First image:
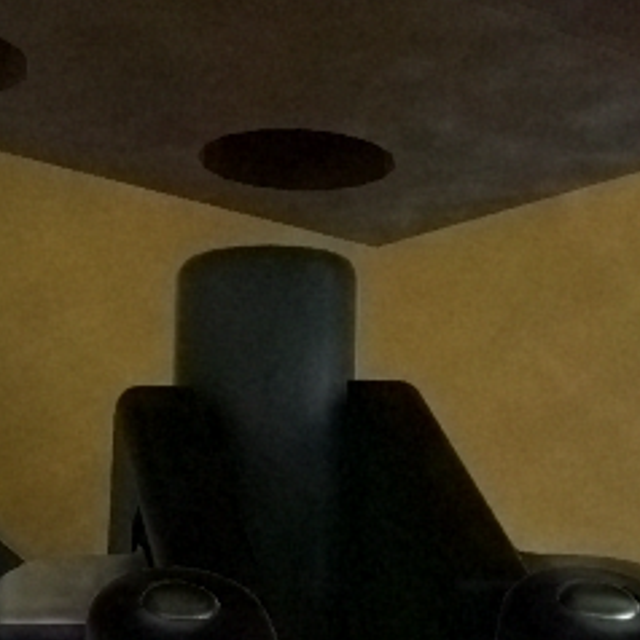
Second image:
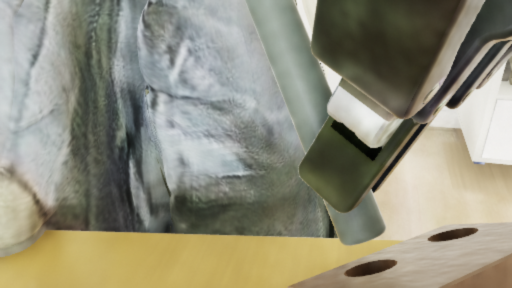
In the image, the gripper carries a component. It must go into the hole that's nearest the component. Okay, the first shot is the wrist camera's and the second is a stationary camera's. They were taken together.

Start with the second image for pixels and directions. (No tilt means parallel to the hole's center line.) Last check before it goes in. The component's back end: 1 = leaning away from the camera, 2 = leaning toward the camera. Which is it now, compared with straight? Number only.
2
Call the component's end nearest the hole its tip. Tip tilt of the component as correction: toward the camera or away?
As correction, the tip should be tilted 2° toward the camera.
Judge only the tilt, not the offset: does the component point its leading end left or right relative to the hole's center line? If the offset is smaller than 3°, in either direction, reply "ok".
Right
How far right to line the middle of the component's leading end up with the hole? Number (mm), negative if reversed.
-1.0
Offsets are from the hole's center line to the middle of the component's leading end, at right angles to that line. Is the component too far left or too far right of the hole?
right
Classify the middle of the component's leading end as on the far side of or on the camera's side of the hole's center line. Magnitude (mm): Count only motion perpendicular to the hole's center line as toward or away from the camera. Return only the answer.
Far side, 1.7 mm
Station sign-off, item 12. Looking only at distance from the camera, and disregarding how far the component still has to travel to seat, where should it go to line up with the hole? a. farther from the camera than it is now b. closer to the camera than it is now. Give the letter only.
b
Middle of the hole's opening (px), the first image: (295, 161)
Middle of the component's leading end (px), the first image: (266, 258)
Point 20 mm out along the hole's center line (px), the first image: (279, 379)
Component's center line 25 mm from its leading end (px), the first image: (263, 540)
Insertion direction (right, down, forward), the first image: [0.10, -0.98, 0.16]
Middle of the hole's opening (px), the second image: (370, 267)
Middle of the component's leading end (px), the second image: (364, 238)
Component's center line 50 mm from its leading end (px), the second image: (308, 98)
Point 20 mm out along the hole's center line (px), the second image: (352, 207)
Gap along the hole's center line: 9.2 mm
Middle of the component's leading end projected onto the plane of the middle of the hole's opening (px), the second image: (373, 266)
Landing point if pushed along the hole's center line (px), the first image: (273, 159)
